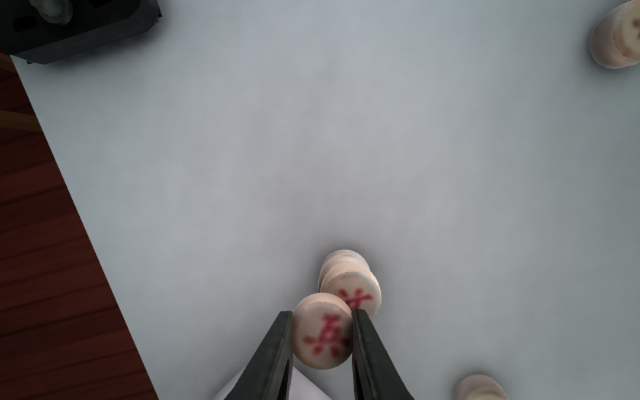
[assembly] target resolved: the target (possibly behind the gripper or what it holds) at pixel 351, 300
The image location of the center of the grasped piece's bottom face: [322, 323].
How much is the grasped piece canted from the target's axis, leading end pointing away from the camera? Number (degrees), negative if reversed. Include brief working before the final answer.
Leading end at [322, 323]
10 mm back along its center line: [322, 336]
If it were straight, that would be at [322, 341]
The difference has a component of 4.2 px closer to the camera
At about 2.43 px/mm, that's 4.2 / 2.43 = 1.7 mm
Its tail end leans asin(1.7 / 10) = 10° that way, so its leading end points farther from the camera
Answer: 10
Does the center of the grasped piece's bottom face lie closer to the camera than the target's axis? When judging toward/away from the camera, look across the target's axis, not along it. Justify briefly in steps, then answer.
Leading end at [322, 323], target at [351, 300]
Gap along the axis ≈ 3.5 mm
Pushed straight on, it lands at [322, 317]
Its miss has a component of 15.1 px farther from the camera
Scale that way ≈ 2.15 px/mm
Offset = 15.1 / 2.15 = 7.0 mm
Answer: no
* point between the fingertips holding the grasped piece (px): [322, 319]
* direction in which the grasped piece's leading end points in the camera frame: [0.03, 0.03, 1.00]
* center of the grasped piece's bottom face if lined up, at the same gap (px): [352, 305]
